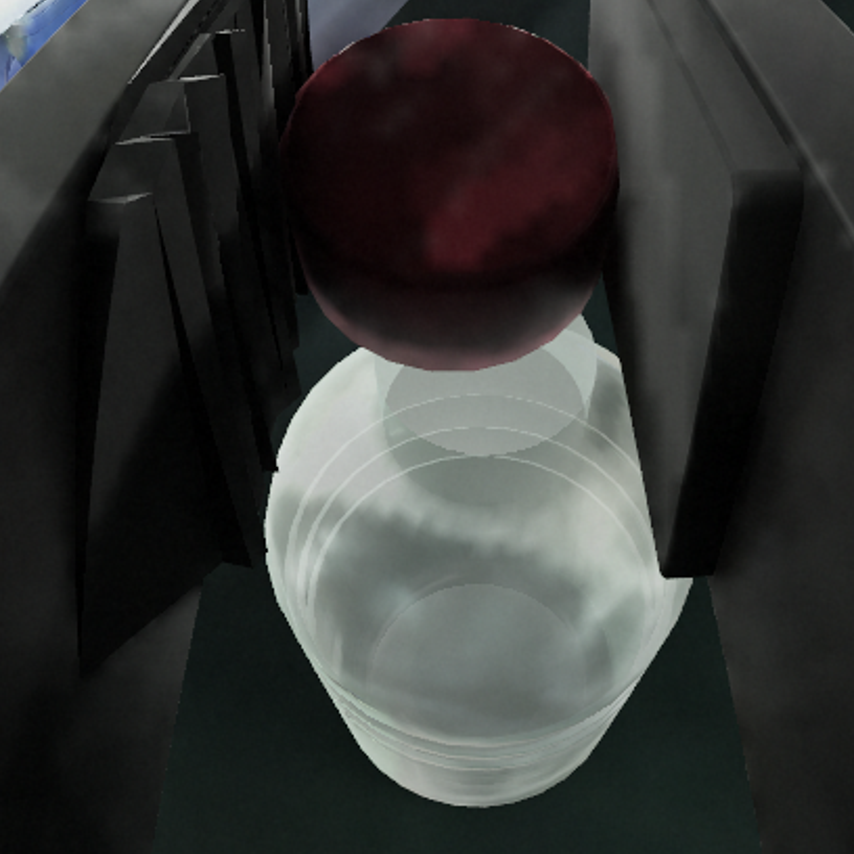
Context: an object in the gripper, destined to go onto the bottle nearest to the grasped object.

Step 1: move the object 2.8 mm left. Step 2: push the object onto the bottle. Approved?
No. That move goes the wrong way. Swing the object's top 8 degrees away from the camera, pivoting on its leading end. Move the object 2.8 mm right. Then slide it straight on.

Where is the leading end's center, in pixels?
[452, 238]

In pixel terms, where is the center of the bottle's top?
[485, 355]

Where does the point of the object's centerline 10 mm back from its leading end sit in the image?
[450, 166]

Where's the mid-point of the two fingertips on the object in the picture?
[449, 48]

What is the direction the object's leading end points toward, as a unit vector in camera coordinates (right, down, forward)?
[0.00, 0.54, 0.84]

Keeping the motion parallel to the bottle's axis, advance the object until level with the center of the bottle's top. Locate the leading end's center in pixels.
[456, 359]

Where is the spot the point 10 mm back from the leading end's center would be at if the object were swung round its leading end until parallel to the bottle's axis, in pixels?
[450, 152]
